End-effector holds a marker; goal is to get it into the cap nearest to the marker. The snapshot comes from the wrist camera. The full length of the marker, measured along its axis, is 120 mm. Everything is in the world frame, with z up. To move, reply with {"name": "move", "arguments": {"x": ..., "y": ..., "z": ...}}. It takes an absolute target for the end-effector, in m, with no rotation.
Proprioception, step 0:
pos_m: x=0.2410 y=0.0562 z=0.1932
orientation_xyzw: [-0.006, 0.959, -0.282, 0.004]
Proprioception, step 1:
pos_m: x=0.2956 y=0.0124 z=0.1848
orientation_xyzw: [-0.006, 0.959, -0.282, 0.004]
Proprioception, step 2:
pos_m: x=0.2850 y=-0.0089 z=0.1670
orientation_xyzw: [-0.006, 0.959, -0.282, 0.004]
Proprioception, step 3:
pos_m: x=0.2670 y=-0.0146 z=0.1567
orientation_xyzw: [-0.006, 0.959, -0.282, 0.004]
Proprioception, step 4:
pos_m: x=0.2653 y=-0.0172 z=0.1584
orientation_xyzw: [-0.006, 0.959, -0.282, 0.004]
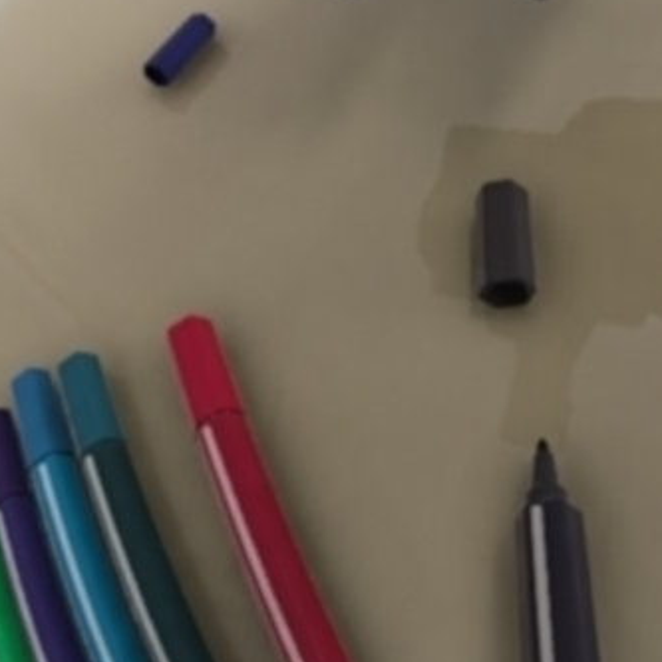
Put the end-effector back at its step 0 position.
{"name": "move", "arguments": {"x": 0.2410, "y": 0.0562, "z": 0.1932}}
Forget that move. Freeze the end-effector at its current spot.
{"name": "move", "arguments": {"x": 0.2653, "y": -0.0172, "z": 0.1584}}
